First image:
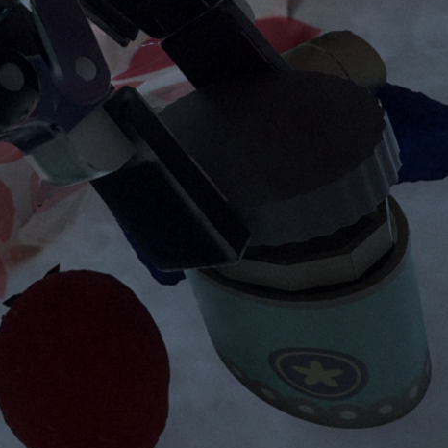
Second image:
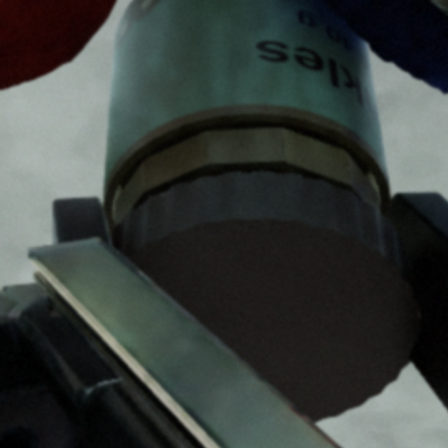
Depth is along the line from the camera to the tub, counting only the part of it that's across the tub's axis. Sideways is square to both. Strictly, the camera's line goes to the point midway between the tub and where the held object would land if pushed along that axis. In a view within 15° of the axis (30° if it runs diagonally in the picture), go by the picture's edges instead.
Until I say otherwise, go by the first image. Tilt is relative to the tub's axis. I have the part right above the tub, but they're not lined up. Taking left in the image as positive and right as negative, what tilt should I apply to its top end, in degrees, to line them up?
-6°
